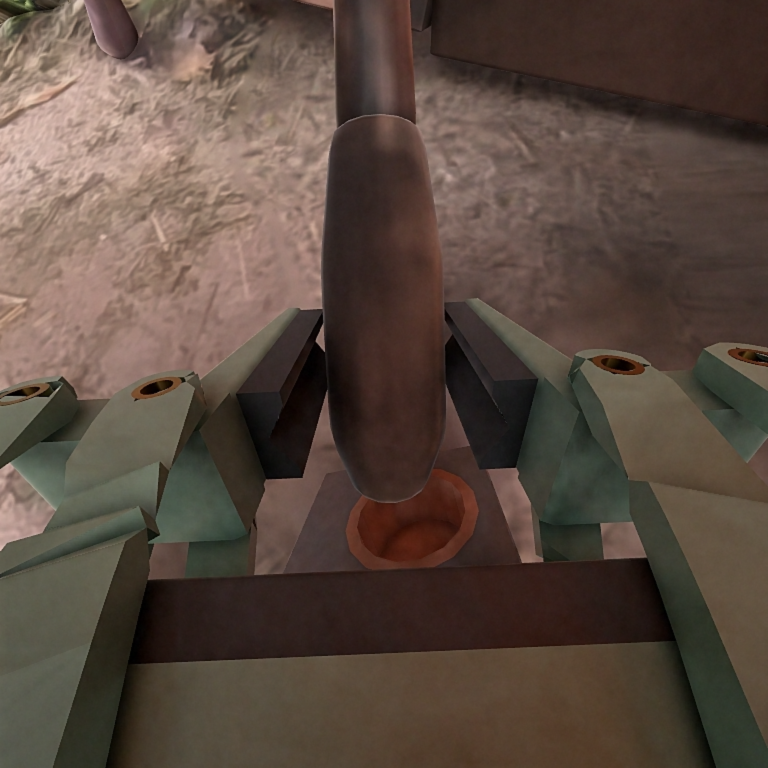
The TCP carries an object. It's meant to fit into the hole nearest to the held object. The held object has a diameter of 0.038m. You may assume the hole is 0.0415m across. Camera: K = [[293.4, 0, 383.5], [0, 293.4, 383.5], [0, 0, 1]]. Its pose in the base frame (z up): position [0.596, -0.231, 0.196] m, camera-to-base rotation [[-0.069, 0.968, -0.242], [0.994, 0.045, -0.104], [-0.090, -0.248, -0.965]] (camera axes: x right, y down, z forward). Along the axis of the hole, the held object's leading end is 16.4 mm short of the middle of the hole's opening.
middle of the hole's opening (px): (409, 511)
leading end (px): (389, 478)
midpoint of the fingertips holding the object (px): (383, 336)
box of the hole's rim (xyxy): [357, 475, 464, 560]
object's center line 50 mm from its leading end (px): (384, 345)
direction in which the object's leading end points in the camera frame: [0.04, 0.93, 0.36]
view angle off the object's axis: 51 deg
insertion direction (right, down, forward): [0.28, 0.90, 0.32]
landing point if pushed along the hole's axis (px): (401, 512)
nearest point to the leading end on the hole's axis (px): (398, 476)
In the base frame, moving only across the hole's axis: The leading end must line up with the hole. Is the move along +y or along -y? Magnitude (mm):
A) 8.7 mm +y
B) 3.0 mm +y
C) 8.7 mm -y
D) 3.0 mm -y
B
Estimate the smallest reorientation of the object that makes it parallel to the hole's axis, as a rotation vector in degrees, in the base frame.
[8, 0, 12]
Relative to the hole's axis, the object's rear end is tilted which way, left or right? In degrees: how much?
right, 14 deg
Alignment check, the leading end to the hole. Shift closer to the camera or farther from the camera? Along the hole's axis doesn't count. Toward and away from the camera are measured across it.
closer
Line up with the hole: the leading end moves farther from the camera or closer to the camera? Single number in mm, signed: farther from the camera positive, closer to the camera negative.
-0.9
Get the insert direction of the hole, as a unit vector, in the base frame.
[0.78, 0.29, -0.56]
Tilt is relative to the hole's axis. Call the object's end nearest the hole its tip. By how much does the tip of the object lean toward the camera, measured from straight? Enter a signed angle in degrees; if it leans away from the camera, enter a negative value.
-4°
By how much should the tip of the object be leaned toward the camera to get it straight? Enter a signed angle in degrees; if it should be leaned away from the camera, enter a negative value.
4°
